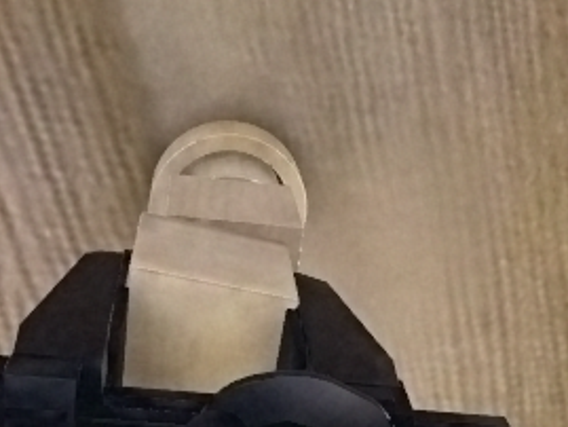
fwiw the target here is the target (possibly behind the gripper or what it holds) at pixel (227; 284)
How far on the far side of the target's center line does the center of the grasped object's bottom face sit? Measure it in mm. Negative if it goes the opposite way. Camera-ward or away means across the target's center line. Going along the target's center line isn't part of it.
-0.3
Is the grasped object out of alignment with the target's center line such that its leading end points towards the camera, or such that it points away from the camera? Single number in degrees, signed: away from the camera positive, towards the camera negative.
0
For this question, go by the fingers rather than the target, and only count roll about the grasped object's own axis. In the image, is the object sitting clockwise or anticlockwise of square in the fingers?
clockwise
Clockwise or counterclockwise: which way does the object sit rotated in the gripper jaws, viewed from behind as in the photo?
Clockwise
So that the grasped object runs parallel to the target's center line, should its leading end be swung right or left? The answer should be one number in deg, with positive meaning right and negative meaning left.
-1
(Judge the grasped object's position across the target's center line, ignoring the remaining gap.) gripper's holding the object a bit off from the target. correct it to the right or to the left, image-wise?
to the right
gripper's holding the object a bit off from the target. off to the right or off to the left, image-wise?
to the left
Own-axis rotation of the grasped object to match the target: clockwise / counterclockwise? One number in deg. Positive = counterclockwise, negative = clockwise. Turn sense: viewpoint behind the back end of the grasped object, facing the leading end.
7
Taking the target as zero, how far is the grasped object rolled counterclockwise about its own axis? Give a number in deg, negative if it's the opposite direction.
-7
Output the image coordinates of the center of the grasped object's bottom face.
[199, 289]
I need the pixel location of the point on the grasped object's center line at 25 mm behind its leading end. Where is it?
[198, 344]
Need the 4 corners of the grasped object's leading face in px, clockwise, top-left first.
[141, 210], [287, 241], [254, 363], [114, 336]
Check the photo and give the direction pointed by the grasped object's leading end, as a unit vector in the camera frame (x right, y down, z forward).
[-0.06, -0.33, 0.94]
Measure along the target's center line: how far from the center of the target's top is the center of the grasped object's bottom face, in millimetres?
2.3 mm
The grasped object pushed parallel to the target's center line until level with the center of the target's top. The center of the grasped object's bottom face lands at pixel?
[199, 284]
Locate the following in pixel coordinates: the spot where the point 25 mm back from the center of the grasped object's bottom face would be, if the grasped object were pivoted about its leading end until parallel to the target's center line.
[199, 344]
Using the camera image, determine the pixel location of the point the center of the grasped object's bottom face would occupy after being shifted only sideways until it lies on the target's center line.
[228, 289]
